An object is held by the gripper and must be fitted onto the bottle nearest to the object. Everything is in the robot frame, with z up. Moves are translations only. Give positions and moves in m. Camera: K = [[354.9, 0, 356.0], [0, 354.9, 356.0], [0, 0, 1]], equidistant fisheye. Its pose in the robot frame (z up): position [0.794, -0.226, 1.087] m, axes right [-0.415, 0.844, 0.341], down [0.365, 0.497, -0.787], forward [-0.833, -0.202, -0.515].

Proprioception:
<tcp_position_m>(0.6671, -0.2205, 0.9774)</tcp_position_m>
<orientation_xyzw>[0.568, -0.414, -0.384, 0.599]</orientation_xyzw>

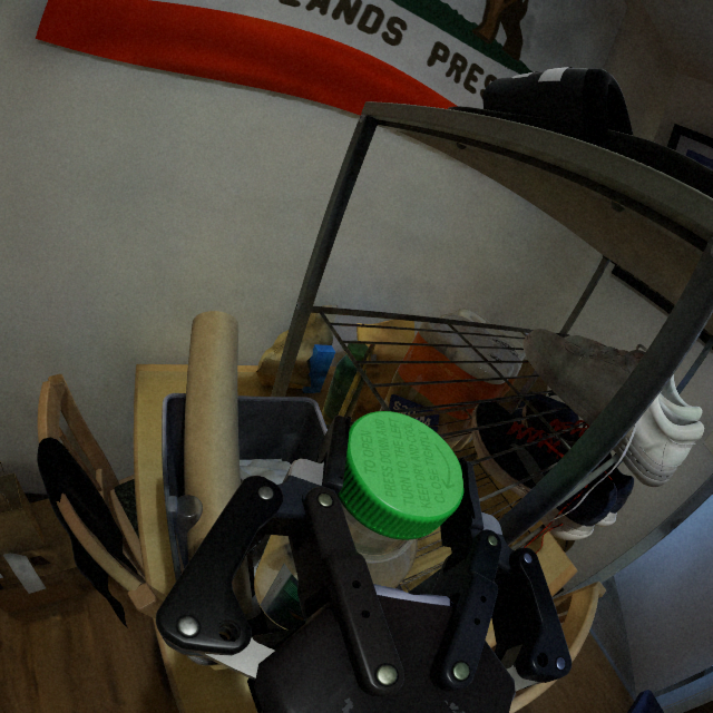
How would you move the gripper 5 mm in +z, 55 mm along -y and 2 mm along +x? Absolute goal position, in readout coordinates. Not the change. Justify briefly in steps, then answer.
Now at (0.6671, -0.2205, 0.9774)
Move by (0.0020, -0.0550, 0.0050)
x: 0.6671 + 0.0020 = 0.6691
y: -0.2205 - 0.0550 = -0.2755
z: 0.9774 + 0.0050 = 0.9824
Answer: (0.6691, -0.2755, 0.9824)
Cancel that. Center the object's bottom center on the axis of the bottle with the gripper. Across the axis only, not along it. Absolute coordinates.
(0.6692, -0.2214, 0.9774)
